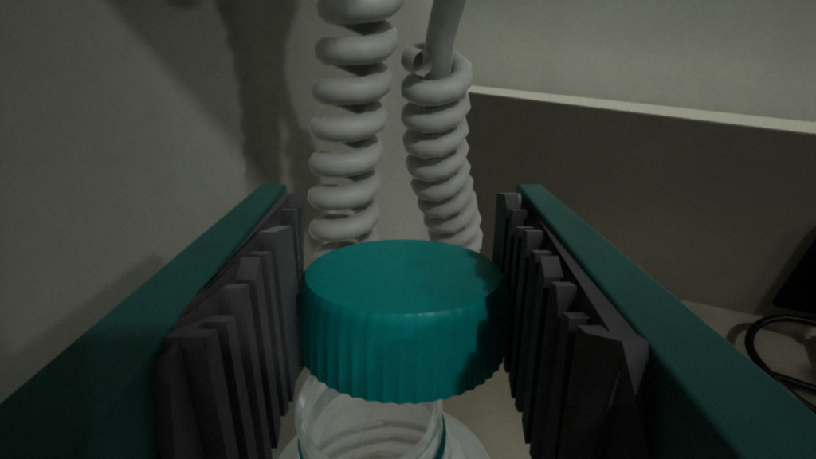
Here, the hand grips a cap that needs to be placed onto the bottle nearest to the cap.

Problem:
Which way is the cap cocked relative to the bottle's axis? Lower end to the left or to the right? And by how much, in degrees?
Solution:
3° left

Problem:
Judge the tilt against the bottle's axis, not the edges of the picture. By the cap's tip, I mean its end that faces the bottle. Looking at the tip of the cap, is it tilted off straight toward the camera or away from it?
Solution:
Toward

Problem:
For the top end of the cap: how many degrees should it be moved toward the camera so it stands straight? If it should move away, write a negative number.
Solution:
+22°

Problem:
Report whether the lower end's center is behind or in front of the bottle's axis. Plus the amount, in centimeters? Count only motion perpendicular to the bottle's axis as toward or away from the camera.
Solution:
0.24 cm in front

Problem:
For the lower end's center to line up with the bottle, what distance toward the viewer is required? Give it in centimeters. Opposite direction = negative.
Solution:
-0.24

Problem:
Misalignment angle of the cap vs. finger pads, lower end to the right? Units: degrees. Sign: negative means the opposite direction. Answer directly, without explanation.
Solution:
0

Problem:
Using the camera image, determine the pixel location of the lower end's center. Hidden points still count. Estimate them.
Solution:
(403, 339)

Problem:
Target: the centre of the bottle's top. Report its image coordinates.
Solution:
(368, 400)

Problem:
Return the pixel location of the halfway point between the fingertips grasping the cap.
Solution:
(401, 254)

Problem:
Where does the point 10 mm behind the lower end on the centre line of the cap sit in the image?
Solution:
(403, 281)

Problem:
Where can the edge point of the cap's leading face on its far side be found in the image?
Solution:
(394, 297)

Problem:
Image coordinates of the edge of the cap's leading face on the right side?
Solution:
(501, 335)

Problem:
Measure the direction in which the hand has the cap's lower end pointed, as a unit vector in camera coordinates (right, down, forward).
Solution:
[-0.01, 0.96, 0.29]

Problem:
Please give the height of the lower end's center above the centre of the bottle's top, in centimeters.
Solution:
2.04

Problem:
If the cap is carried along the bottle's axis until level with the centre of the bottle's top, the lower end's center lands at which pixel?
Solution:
(405, 408)
